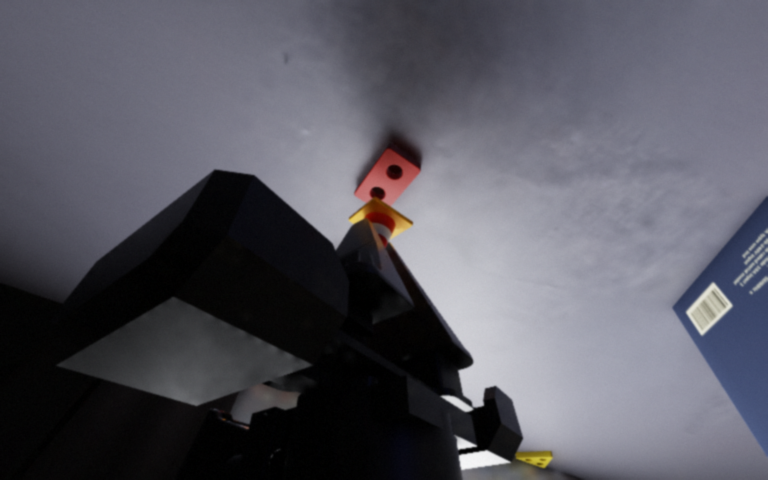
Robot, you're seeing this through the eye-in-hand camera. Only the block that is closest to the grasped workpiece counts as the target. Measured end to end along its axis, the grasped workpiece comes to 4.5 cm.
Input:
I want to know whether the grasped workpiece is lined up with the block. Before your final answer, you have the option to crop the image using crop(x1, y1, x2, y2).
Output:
crop(320, 130, 470, 280)
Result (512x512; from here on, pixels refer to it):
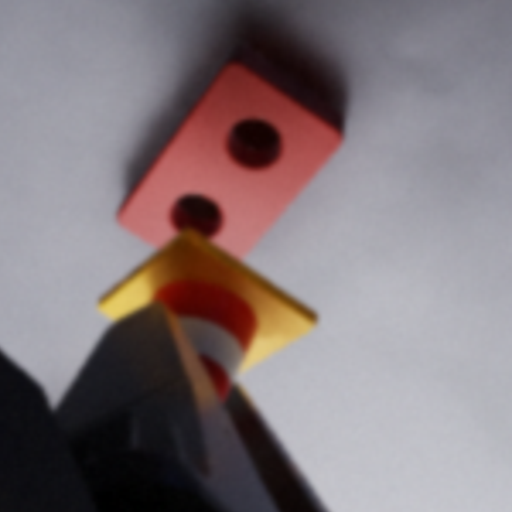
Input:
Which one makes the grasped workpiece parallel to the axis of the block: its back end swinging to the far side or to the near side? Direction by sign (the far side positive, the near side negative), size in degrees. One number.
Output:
-14
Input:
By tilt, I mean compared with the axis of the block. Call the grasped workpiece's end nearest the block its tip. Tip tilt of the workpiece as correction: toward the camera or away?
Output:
As correction, the tip should be tilted 14° away from the camera.
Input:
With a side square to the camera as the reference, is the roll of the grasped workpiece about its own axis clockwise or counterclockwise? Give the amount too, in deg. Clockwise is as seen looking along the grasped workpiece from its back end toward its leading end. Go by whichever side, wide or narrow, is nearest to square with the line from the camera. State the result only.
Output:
clockwise, 26°
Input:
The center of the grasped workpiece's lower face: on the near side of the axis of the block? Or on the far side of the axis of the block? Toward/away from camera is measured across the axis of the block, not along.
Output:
far side
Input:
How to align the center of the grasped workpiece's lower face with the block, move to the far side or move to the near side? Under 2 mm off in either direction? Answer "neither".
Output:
near side
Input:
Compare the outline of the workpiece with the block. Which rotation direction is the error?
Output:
Clockwise
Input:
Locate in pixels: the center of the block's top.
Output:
(224, 181)
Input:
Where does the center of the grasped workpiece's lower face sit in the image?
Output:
(207, 306)
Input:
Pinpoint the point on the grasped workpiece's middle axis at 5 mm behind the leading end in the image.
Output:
(200, 328)
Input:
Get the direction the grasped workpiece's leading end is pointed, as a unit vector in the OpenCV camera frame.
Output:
[0.21, -0.80, 0.57]
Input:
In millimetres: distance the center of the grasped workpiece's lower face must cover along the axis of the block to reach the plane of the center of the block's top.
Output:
29.5 mm
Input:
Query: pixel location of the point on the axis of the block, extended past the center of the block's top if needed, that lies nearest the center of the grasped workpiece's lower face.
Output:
(198, 272)
